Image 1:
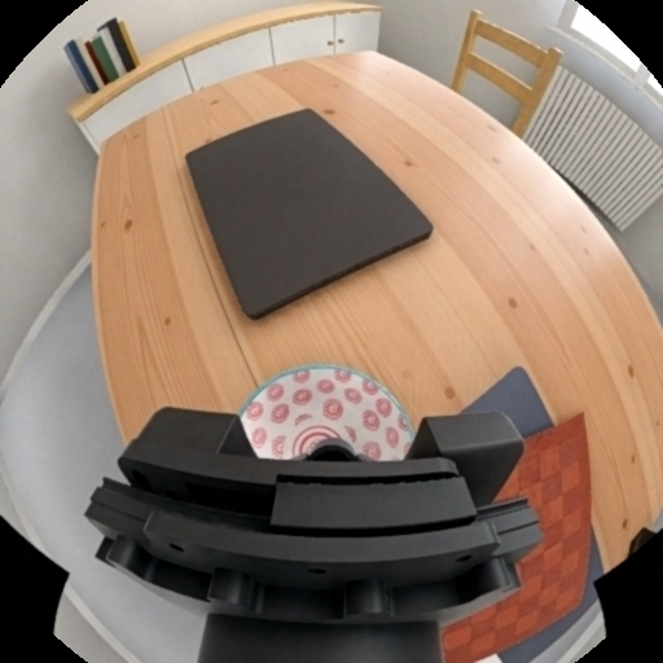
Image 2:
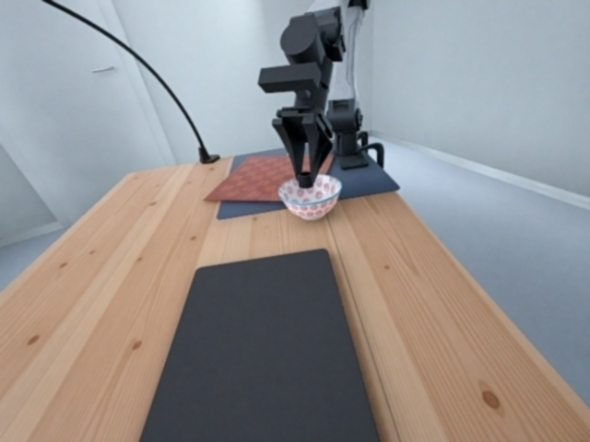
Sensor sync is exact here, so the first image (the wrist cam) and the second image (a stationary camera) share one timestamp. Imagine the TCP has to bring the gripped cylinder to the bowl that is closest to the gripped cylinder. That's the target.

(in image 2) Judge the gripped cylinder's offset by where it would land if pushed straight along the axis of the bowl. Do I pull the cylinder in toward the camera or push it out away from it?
Pull it in toward the camera, 4 mm.

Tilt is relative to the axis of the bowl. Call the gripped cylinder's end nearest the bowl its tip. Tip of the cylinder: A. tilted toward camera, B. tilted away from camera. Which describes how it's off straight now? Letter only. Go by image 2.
A

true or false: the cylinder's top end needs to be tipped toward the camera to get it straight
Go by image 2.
true

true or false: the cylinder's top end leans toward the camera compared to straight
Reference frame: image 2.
false

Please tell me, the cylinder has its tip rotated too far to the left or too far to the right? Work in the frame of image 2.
Too far to the left.

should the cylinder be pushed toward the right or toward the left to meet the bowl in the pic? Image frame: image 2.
toward the right
